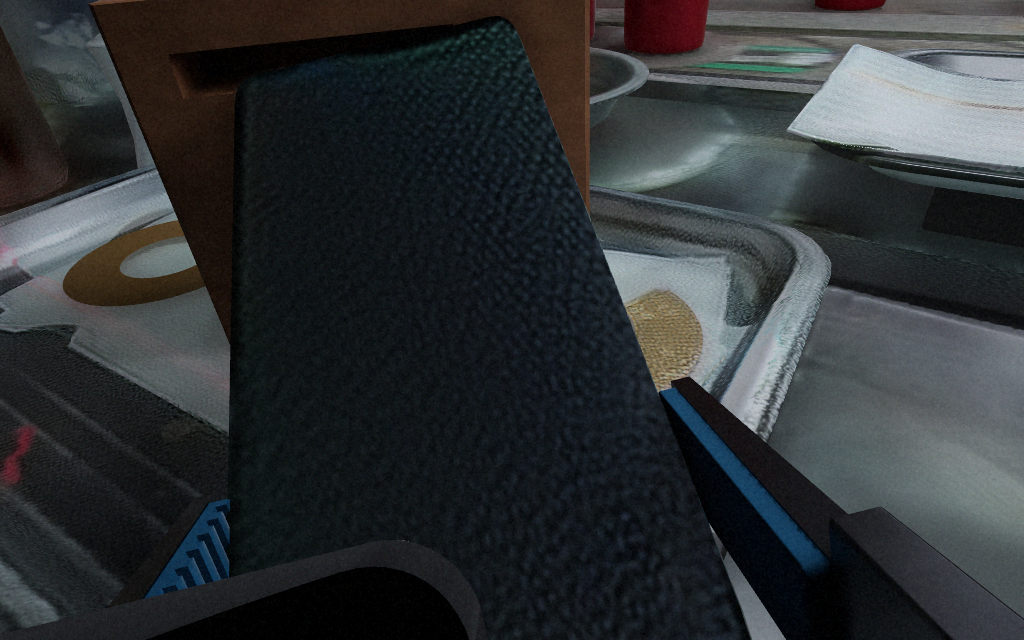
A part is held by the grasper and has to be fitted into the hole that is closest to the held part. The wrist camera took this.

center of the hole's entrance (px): [319, 61]
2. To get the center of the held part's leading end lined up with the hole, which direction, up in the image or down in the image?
down
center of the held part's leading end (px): [378, 57]
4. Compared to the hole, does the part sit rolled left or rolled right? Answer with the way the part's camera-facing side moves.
left
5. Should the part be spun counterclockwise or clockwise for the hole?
Clockwise
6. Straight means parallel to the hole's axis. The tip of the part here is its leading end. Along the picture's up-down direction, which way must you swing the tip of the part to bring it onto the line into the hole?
Downward
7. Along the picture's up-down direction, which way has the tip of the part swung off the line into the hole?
Upward
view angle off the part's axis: 36°
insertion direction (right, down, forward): [-0.18, -0.55, 0.82]
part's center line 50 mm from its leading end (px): [401, 193]
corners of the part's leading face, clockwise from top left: [244, 74], [501, 11], [505, 41], [259, 100]
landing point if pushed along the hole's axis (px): [378, 49]
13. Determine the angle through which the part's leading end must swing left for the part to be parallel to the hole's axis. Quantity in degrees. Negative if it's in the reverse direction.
-3
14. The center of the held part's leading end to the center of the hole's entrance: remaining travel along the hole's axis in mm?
Can't tell exactly from nearly end-on: about 0 to 15 mm. A side view would help.
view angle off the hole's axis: 12°
